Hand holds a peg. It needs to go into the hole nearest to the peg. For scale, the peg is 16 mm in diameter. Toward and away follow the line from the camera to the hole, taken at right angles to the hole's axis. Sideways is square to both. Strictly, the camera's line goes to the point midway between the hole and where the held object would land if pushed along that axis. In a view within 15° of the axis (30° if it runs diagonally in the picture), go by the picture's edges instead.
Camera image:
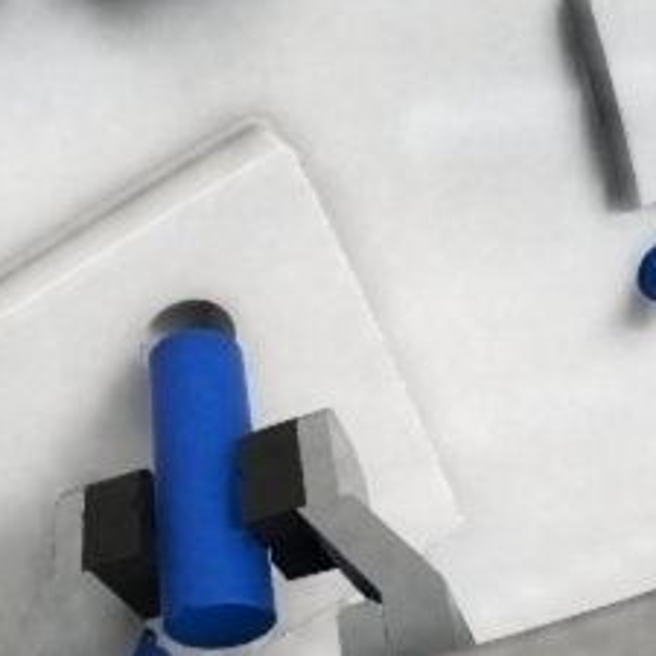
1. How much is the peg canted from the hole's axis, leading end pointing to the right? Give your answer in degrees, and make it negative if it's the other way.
17
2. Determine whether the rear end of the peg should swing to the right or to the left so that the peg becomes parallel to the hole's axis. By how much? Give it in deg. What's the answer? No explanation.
right, 17 degrees
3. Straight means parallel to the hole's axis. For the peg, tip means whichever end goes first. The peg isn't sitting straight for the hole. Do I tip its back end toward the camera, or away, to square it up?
Toward
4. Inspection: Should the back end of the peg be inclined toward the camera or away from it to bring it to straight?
The back end should be inclined 13° toward the camera.
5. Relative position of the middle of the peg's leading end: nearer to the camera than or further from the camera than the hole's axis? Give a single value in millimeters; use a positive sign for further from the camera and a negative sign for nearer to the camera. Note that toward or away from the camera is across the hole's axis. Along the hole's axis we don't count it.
0
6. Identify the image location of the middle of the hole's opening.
(188, 343)
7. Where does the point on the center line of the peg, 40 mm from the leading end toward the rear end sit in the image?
(214, 570)
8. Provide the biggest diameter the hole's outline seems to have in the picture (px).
97 px
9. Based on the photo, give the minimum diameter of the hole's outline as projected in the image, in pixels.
81 px
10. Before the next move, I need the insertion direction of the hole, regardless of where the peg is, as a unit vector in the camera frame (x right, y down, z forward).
[-0.27, -0.52, 0.81]
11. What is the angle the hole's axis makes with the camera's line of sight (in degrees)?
34 degrees
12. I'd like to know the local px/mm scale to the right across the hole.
5.8
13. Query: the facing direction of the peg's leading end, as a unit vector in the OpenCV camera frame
[-0.07, -0.78, 0.63]
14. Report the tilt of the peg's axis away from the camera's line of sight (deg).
50 degrees
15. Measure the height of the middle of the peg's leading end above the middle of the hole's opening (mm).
6 mm
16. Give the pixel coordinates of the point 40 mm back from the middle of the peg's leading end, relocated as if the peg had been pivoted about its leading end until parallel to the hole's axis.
(274, 506)
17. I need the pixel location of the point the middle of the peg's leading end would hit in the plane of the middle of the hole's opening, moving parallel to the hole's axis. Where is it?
(186, 342)
